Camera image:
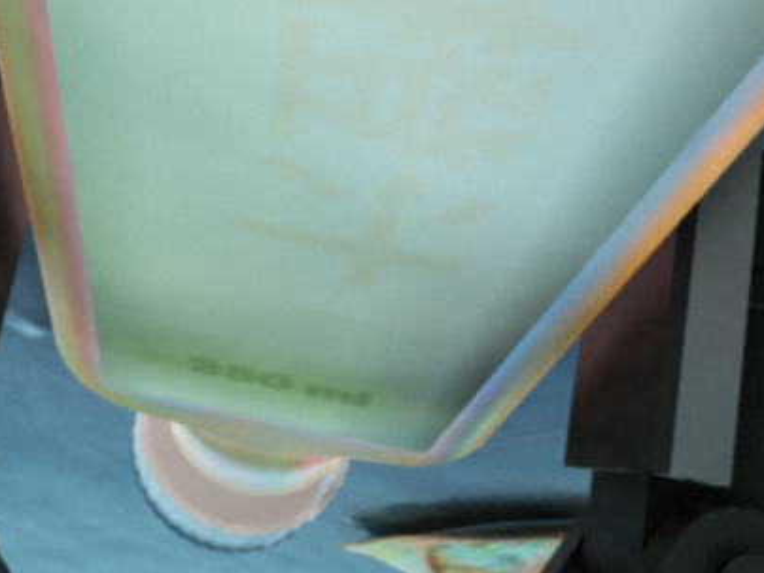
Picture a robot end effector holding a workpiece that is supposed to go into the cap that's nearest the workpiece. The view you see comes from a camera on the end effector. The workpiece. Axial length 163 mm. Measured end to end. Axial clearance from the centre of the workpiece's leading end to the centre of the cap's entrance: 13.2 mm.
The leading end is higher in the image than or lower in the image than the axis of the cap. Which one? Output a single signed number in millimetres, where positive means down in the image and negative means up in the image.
0.1

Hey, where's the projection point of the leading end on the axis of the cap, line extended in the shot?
[262, 400]

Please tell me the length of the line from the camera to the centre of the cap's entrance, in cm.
18.7 cm

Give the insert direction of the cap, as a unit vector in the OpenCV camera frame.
[-0.19, 0.48, 0.86]

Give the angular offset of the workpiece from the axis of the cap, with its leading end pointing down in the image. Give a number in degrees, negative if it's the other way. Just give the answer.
1

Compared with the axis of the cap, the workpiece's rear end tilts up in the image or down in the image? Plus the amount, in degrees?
1° up

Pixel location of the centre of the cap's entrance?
[247, 425]

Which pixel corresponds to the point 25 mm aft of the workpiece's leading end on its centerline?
[277, 342]

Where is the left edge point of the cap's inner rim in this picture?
[146, 418]

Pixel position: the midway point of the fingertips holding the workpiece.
[346, 59]

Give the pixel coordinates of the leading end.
[262, 401]

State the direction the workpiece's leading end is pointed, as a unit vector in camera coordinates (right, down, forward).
[-0.07, 0.50, 0.86]

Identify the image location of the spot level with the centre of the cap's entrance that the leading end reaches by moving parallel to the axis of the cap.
[247, 425]

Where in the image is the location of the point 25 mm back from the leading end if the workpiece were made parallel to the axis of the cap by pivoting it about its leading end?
[297, 345]
